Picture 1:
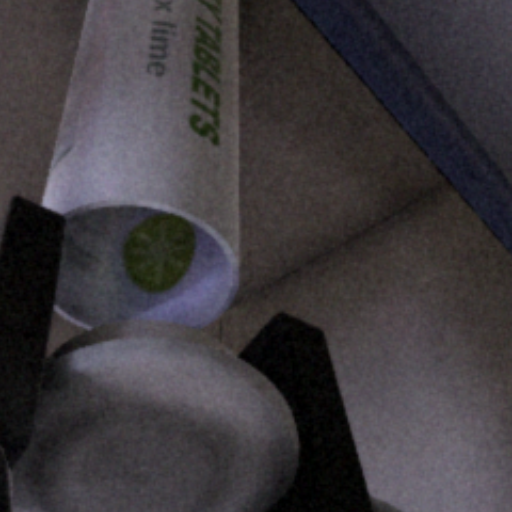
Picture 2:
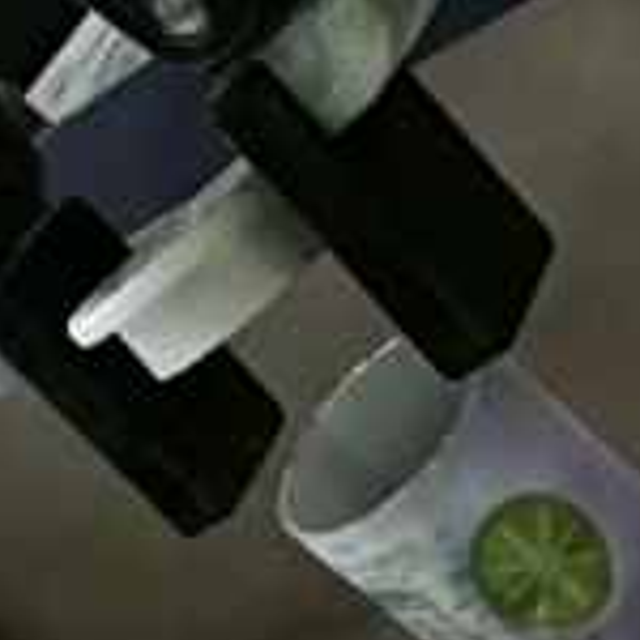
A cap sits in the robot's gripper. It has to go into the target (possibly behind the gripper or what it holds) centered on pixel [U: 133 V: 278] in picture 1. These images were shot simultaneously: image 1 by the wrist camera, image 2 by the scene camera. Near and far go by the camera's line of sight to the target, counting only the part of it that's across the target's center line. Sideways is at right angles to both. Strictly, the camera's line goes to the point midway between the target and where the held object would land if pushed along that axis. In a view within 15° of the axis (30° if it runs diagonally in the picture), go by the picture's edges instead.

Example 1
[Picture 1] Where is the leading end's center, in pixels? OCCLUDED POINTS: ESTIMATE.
(141, 407)
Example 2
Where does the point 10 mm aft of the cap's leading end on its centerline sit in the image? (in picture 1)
(143, 469)
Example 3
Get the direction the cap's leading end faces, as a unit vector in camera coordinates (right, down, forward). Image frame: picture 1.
[-0.02, -0.64, 0.77]
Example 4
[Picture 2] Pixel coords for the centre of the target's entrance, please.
(377, 429)
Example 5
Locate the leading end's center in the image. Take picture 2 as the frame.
(256, 292)
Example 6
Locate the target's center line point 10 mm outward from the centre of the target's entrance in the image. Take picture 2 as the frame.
(314, 376)
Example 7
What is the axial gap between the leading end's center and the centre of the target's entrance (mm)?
21.4 mm
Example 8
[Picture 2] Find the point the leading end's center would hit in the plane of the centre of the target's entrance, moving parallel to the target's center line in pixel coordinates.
(394, 410)
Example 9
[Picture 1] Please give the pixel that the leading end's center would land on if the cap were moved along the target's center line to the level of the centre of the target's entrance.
(153, 277)
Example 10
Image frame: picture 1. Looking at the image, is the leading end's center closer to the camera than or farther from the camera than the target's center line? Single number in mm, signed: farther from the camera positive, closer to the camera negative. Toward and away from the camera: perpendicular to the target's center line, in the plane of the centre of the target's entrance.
-0.6
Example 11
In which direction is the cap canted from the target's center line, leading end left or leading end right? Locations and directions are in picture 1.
Left
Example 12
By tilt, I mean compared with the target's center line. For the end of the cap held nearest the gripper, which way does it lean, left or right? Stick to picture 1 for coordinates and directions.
right
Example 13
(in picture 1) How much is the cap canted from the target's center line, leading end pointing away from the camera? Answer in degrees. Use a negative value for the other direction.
16
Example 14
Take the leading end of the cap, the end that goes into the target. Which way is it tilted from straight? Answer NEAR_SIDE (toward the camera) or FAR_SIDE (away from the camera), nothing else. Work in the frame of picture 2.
NEAR_SIDE
